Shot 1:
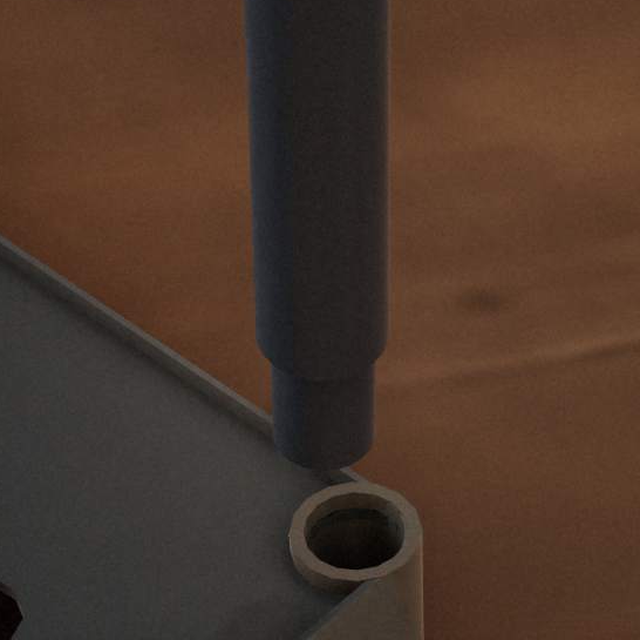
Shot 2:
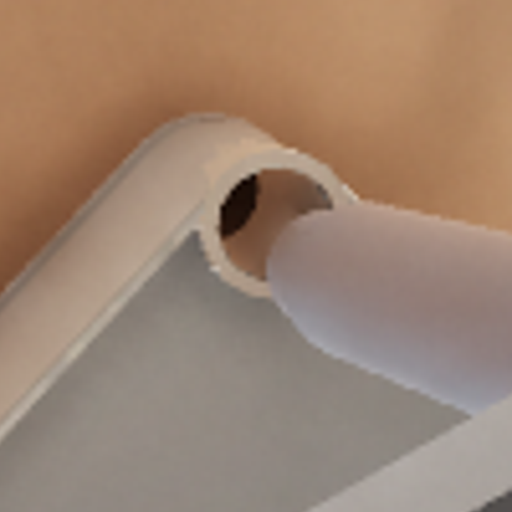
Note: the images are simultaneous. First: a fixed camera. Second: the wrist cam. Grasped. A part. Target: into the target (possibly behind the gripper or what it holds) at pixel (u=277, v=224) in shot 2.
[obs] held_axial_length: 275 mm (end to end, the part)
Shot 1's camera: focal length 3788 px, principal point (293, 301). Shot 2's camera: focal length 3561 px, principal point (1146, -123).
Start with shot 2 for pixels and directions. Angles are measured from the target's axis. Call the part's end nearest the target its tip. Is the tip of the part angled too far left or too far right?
Too far left

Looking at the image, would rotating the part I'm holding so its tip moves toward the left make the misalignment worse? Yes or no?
Yes

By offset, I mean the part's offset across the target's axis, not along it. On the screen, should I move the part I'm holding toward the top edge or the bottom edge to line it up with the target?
top

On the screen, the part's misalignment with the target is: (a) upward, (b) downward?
(b) downward

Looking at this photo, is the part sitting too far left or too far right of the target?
It's sitting too far right.

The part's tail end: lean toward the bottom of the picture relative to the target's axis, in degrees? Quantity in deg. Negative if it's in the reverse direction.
-1
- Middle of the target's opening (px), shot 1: (355, 530)
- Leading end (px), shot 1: (324, 431)
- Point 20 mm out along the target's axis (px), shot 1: (352, 420)
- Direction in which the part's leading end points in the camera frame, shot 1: [0.02, 0.69, 0.73]
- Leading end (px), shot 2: (325, 268)
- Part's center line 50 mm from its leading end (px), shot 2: (433, 303)
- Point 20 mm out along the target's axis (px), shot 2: (306, 237)
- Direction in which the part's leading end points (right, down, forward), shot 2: [-0.41, 0.03, 0.91]
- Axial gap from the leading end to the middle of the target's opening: 20.2 mm
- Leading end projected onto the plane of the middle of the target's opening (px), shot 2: (295, 253)
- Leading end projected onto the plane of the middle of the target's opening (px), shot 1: (328, 542)

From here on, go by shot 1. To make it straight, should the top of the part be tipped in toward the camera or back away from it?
It should be tipped 2 degrees back away from the camera.

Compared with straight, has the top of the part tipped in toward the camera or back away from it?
It has tipped 2 degrees in toward the camera.
